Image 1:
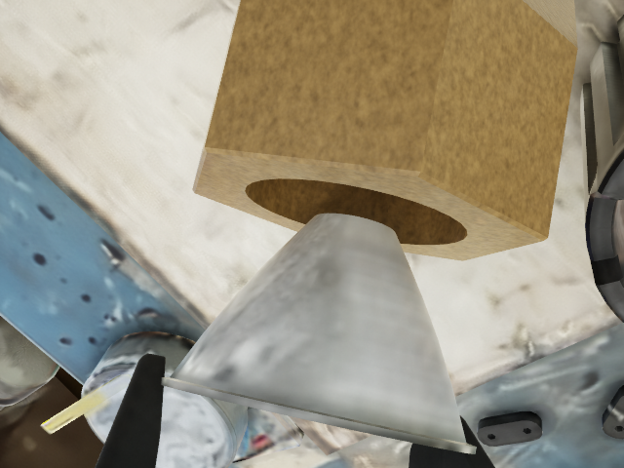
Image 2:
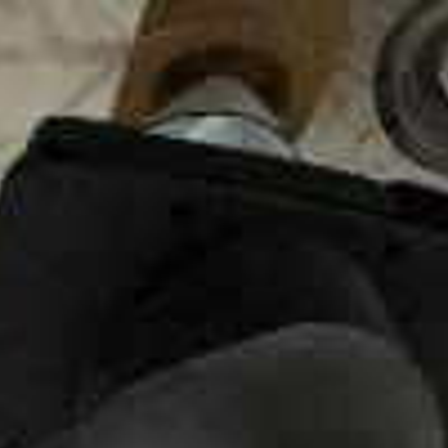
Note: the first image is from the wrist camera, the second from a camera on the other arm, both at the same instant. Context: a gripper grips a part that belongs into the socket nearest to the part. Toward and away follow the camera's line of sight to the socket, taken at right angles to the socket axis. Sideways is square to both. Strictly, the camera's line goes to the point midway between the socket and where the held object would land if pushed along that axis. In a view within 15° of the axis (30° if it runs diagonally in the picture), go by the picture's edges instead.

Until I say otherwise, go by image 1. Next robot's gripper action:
Move the part 1.6 mm farther from the camera. Then slide it straight in.
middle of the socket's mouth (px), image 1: (354, 215)
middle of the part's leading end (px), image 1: (354, 226)
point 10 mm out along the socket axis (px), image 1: (342, 273)
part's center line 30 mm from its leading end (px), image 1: (316, 411)
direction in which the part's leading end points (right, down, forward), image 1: [0.21, -0.95, 0.21]
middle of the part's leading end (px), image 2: (220, 94)
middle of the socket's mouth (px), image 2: (220, 93)
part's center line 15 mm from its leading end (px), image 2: (211, 134)
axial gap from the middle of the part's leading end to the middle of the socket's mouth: 2.2 mm
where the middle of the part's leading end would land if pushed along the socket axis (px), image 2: (222, 89)
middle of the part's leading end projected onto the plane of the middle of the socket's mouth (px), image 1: (357, 213)
